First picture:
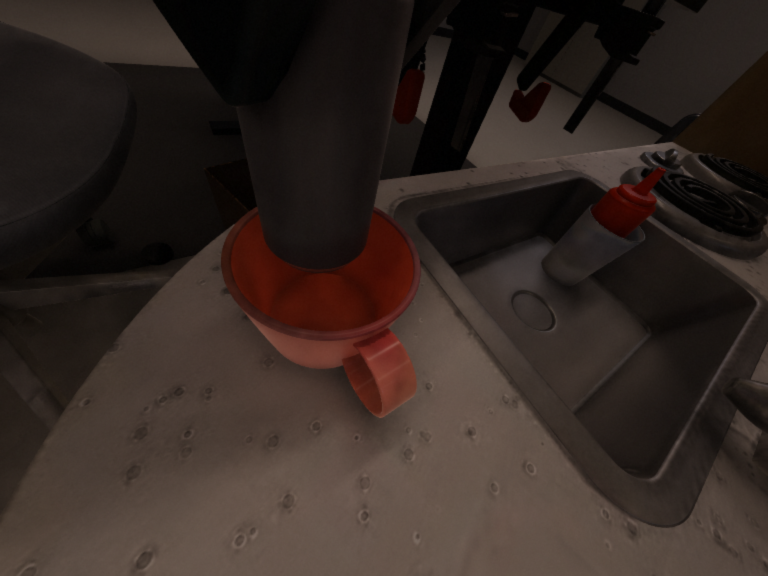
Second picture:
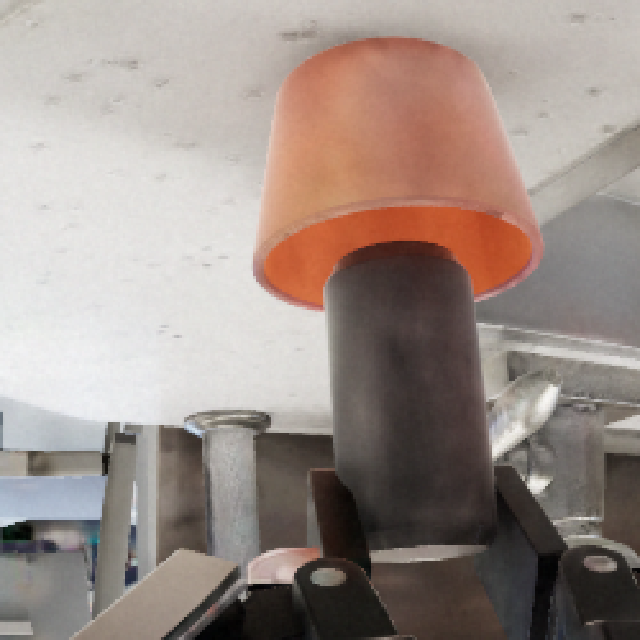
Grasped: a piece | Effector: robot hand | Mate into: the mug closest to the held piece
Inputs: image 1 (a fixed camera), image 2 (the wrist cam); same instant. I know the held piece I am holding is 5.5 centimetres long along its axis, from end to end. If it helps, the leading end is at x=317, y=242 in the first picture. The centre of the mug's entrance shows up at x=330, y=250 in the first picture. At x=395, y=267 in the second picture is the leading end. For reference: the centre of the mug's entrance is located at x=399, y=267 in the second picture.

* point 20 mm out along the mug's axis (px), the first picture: x=334, y=192
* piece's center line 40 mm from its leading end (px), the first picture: x=317, y=73
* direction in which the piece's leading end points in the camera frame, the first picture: [-0.20, 0.60, 0.77]
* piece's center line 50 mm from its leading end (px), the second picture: x=419, y=527
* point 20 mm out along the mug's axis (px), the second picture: x=407, y=365
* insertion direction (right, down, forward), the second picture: [-0.04, -0.98, 0.21]
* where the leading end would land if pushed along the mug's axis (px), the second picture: x=394, y=260
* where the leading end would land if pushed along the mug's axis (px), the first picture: x=317, y=245

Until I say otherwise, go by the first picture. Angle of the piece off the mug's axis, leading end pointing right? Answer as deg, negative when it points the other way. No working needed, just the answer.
1

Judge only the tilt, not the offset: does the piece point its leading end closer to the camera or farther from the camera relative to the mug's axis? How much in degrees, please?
closer, 2°

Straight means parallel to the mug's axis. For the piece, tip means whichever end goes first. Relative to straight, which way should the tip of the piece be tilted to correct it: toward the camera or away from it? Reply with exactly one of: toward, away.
away

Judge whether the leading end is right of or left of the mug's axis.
left

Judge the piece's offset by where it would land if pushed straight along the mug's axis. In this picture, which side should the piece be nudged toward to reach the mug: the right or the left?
It should be nudged toward the right.

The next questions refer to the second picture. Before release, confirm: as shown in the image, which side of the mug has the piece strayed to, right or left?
Left

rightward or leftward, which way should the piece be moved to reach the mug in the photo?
rightward
